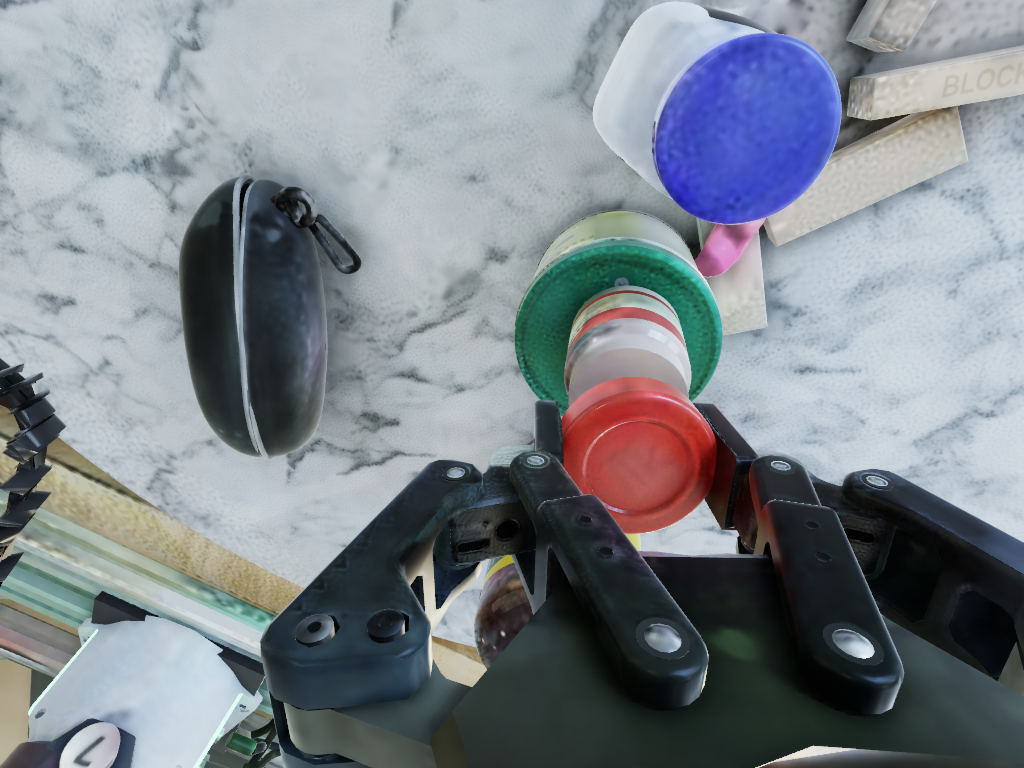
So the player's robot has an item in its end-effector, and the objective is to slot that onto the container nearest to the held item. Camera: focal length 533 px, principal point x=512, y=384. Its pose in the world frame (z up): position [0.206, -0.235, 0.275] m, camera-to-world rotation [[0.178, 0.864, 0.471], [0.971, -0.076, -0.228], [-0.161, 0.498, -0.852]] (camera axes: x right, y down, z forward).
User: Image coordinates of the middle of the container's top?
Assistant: x=627, y=400
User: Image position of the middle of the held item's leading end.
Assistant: x=628, y=445
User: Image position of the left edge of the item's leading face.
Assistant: x=554, y=452
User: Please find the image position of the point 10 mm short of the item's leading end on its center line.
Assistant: x=635, y=462
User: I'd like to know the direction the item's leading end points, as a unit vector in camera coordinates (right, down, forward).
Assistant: [0.03, -0.35, 0.93]
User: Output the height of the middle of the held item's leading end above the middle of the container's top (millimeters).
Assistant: 25.8 mm
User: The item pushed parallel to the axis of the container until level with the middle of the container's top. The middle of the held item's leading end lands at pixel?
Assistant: x=626, y=400
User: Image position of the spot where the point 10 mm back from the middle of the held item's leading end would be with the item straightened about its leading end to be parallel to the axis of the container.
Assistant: x=629, y=467
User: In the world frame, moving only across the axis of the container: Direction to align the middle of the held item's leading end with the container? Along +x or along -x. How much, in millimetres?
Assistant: +x, 0.3 mm
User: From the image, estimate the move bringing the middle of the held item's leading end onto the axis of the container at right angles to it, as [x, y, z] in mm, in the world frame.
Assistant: [0.3, 0.1, 0.0]
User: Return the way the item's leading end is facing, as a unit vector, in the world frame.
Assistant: [0.14, -0.15, -0.98]
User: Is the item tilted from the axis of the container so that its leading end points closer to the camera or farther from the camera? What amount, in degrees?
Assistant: farther, 9°
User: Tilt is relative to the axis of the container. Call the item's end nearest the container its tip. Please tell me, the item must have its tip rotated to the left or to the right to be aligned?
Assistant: To the right.
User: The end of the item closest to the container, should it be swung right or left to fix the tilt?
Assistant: It should be swung right.
